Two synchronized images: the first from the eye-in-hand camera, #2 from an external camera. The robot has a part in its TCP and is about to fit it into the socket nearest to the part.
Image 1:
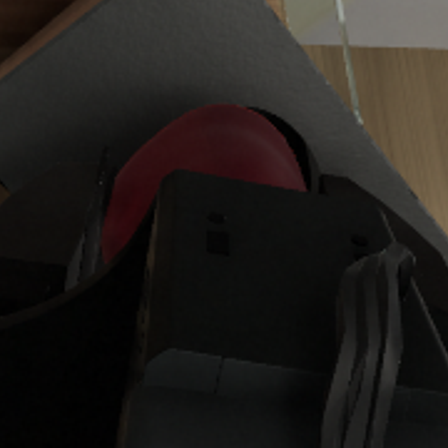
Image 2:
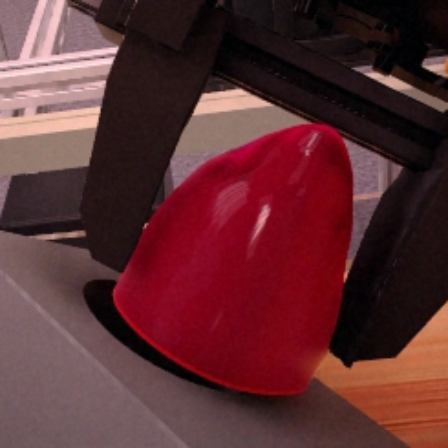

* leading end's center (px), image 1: [210, 208]
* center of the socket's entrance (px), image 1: [228, 215]
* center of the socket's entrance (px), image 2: [183, 336]
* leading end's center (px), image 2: [207, 338]
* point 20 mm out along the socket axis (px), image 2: [228, 242]
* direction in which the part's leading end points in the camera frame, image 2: [-0.43, 0.89, 0.13]
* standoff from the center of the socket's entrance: 2 mm
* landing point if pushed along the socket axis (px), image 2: [202, 348]
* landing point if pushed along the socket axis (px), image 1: [210, 204]

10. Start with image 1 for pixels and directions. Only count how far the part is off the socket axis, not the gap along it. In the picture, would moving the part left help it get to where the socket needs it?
No

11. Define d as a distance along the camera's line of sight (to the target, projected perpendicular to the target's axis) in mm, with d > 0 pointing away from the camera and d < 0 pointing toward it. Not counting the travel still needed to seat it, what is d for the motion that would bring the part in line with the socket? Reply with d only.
3

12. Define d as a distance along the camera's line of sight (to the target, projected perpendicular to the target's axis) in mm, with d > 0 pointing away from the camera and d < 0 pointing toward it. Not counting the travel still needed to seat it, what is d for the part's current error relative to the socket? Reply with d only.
-3
